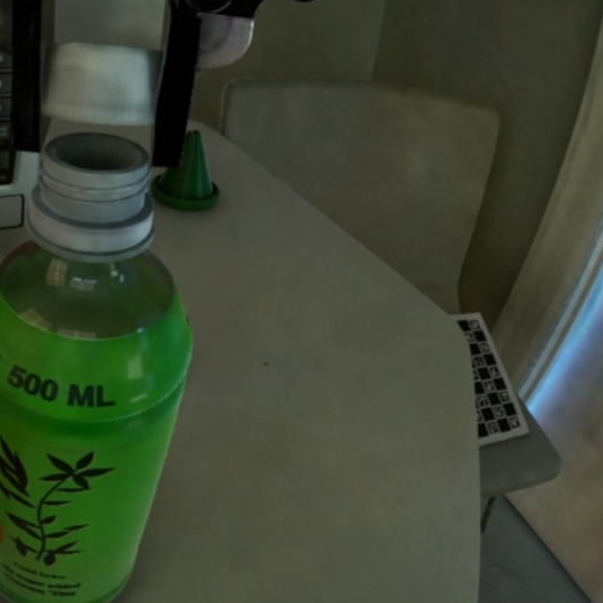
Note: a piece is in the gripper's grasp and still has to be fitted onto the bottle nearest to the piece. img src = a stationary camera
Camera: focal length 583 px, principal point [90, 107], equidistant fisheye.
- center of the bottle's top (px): [97, 151]
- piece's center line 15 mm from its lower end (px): [104, 55]
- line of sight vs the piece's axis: 84°
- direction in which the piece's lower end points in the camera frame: [-0.08, 0.99, 0.09]
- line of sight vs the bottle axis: 67°
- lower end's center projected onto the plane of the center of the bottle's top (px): [96, 145]

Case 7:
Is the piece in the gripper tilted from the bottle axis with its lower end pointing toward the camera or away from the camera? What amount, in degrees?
toward, 14°

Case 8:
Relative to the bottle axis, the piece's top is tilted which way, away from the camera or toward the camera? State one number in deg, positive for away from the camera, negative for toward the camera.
+14

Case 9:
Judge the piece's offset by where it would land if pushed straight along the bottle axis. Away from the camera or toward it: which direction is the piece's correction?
Toward the camera.

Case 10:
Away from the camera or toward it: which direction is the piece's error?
Away from the camera.
